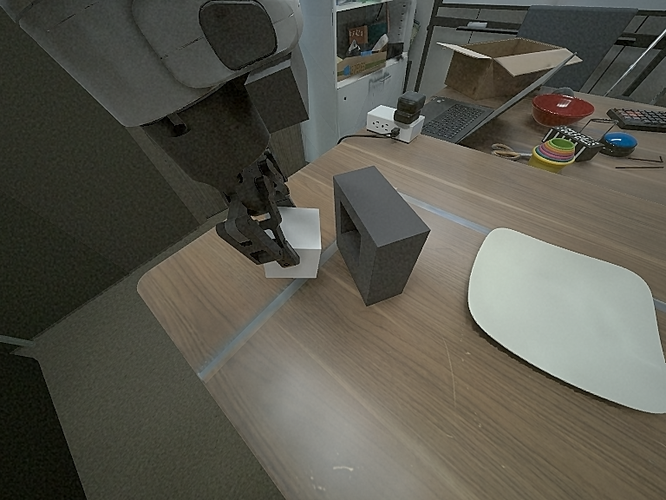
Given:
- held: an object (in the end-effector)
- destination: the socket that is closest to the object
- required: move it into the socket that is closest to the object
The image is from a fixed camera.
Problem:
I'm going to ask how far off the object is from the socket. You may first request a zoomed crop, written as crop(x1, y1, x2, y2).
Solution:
crop(260, 160, 400, 300)
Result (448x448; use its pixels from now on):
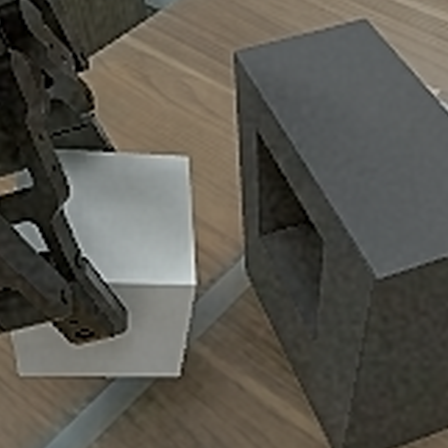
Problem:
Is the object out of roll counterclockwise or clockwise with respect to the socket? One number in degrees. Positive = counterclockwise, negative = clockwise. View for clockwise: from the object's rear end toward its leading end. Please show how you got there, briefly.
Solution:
Across its leading end, its midline runs from x=181, y=211 to x=187, y=335
Matched to the socket, that would run from x=181, y=213 to x=187, y=333
So it's rolled about 3° clockwise
So: -3
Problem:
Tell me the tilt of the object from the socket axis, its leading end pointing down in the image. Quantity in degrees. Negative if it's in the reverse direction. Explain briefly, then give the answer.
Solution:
Leading end at x=184, y=269
30 mm back along its center line: x=110, y=266
If it were straight, that would be at x=113, y=290
The difference has a component of 23.7 px up in the image
At about 2.45 px/mm, that's 23.7 / 2.45 = 9.7 mm
Its rear end leans asin(9.7 / 30) = 19° that way, so its leading end points down in the image
So: 19
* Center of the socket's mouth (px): x=286, y=238
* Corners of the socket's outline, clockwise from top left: x=256, y=128, x=324, y=241, x=315, y=344, x=259, y=236
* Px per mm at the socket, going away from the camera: 0.6
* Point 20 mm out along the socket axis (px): x=241, y=252
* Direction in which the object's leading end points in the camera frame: [0.99, 0.03, 0.17]
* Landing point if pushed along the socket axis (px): x=282, y=239
